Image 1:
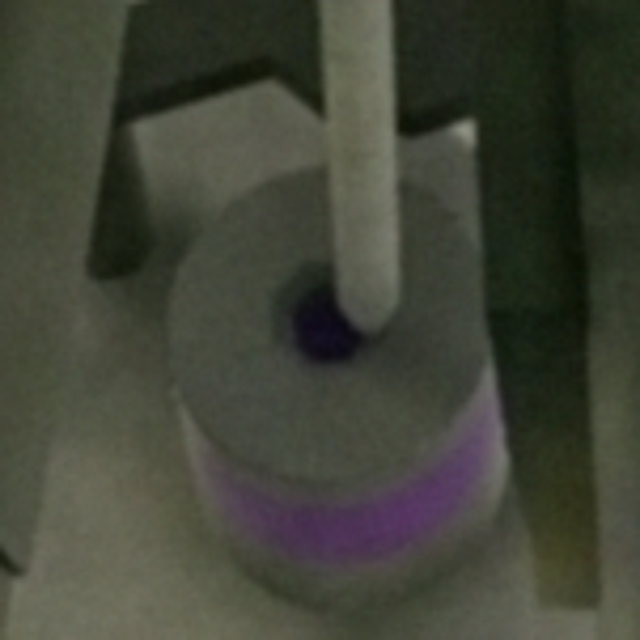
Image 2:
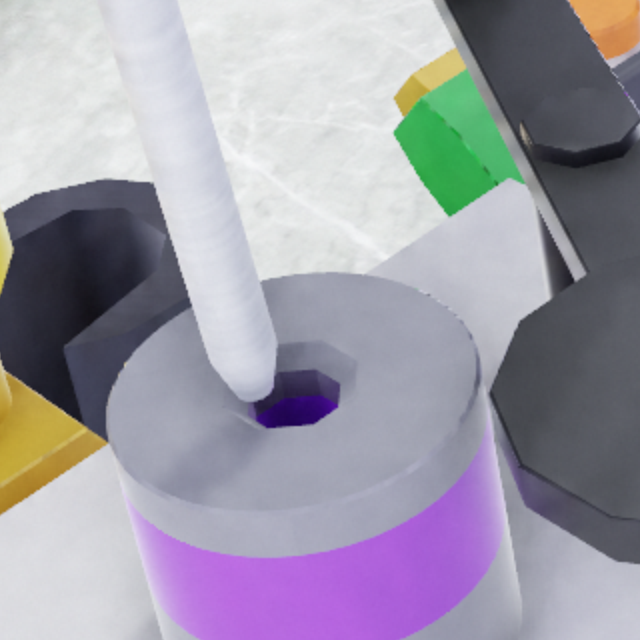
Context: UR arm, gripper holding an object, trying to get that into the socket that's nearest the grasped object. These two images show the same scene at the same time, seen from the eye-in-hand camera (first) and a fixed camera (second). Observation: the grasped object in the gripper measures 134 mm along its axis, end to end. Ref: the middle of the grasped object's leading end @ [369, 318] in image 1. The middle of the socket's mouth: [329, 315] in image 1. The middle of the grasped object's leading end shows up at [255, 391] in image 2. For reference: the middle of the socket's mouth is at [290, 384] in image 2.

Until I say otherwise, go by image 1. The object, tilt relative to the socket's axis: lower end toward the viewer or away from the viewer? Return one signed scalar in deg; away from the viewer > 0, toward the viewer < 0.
2.6
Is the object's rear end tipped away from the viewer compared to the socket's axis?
no
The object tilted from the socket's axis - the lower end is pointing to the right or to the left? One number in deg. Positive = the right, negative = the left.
-2.8
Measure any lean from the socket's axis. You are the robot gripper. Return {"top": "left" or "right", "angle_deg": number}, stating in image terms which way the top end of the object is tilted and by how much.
{"top": "right", "angle_deg": 2.8}
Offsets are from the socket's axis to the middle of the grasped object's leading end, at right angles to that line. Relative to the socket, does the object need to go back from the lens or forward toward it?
Back from the lens, 2.2 mm.
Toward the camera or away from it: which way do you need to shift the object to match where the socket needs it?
Away
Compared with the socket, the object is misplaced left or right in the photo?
Right
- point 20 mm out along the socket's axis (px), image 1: [307, 186]
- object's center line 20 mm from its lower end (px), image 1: [364, 197]
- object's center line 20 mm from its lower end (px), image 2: [189, 171]
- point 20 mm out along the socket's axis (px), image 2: [240, 159]
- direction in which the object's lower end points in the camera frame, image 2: [0.25, 0.82, 0.52]
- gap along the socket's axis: 2.4 mm
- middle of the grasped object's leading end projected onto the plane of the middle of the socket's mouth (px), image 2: [261, 417]
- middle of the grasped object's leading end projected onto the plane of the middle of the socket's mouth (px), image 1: [371, 333]
